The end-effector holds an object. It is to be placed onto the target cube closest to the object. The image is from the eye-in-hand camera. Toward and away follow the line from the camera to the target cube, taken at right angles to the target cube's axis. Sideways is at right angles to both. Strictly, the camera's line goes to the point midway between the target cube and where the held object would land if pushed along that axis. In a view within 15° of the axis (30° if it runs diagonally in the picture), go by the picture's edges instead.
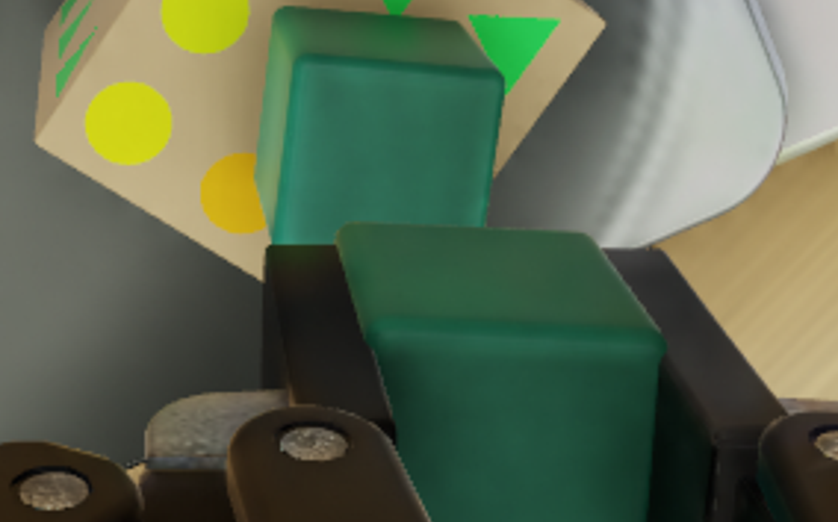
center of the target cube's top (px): (390, 168)
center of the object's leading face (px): (453, 342)
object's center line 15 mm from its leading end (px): (484, 413)
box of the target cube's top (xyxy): [272, 58, 510, 276]
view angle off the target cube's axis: 23°
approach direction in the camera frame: [-0.03, -0.21, 0.98]
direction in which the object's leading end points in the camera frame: [0.00, -0.19, 0.98]
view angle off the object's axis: 27°
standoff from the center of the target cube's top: 34.8 mm
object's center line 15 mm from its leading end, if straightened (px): (488, 417)
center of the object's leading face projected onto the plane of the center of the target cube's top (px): (392, 211)
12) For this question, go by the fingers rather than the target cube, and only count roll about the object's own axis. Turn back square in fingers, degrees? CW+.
-2°
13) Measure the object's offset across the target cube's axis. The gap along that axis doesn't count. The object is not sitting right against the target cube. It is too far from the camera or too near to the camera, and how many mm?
Too far from the camera, by 5.0 mm.
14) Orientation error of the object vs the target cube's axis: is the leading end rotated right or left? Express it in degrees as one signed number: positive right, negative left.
1
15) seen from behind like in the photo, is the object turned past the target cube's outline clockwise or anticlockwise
anticlockwise
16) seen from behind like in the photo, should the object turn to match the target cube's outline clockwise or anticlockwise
clockwise
